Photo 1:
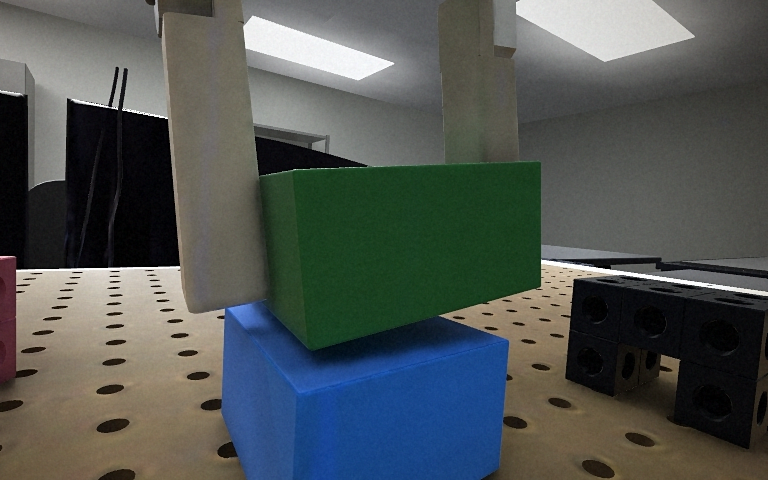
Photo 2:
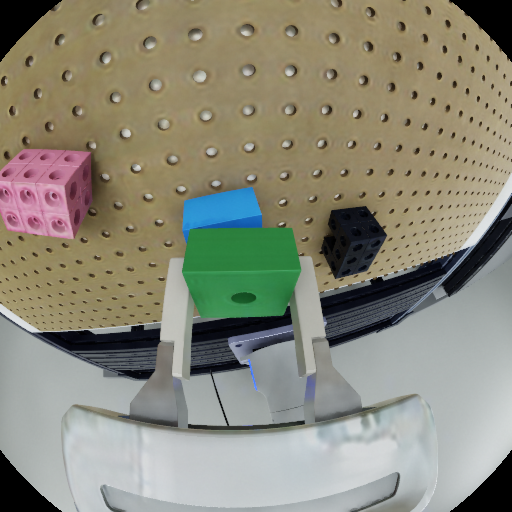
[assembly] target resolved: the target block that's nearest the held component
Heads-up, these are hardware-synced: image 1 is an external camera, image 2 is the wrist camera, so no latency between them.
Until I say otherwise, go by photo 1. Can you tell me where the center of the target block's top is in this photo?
[350, 322]

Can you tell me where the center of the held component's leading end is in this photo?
[379, 286]

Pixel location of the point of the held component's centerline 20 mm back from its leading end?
[374, 213]

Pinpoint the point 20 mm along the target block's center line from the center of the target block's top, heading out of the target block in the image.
[354, 244]

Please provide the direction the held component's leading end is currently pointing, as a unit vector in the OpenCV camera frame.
[0.06, 0.99, 0.14]

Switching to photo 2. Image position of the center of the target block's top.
[226, 254]

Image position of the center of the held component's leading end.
[241, 258]

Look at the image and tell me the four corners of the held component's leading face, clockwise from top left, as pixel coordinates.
[189, 228], [292, 227], [279, 280], [203, 282]

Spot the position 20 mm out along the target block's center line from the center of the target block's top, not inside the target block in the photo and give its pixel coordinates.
[229, 277]

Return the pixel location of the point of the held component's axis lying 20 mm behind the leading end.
[241, 283]

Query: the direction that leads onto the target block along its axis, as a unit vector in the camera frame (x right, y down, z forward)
[-0.20, -0.77, 0.61]

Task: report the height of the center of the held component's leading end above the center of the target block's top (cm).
0.85

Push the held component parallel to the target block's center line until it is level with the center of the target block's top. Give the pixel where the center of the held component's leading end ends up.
[239, 249]

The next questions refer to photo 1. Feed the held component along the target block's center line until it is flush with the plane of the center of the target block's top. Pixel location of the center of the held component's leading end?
[377, 316]

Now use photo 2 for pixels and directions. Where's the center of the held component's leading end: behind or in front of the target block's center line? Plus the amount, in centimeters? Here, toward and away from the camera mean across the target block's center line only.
0.25 cm in front

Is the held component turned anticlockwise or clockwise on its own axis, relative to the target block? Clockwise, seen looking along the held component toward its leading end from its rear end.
clockwise

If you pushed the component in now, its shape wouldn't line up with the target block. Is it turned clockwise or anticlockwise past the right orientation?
It's turned clockwise past it.

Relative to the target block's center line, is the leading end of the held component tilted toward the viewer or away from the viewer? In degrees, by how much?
0°

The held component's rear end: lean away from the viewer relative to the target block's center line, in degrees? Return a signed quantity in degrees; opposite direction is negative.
0

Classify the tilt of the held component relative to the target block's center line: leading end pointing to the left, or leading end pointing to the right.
right

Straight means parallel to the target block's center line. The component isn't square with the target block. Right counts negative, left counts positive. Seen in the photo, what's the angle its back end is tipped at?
8°

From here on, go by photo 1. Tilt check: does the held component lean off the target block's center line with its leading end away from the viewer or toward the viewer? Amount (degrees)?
5° away

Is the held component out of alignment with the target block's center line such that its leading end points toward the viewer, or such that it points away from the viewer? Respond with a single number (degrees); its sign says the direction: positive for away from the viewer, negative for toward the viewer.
5
